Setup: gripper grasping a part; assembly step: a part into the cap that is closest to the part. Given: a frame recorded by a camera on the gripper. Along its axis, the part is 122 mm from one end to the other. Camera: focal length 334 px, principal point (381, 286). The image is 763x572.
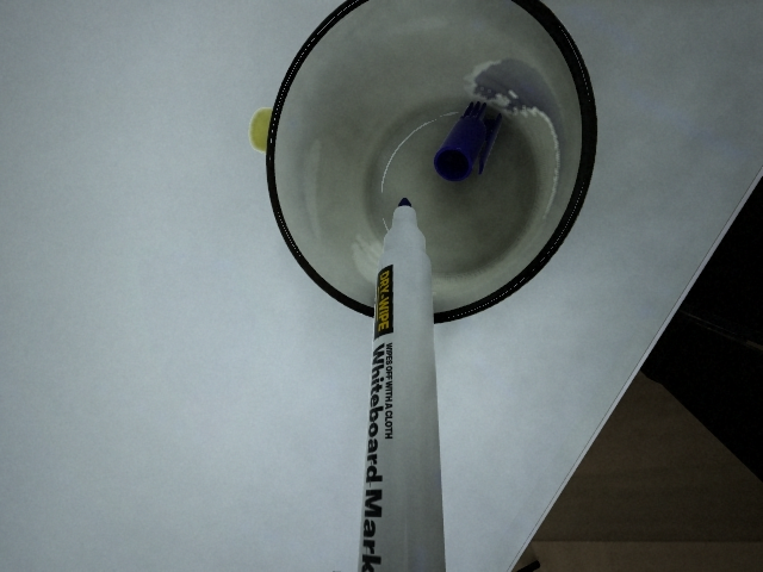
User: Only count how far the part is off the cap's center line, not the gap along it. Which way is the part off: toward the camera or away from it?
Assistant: Toward the camera, 4.8 mm.
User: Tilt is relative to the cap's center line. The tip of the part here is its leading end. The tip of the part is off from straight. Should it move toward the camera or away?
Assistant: toward
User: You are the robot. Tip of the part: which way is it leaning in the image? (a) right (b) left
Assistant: b
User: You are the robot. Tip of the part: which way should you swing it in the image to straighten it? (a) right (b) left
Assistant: a
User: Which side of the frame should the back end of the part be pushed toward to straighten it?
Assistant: Left
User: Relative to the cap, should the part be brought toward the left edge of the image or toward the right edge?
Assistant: It should be brought toward the right edge.
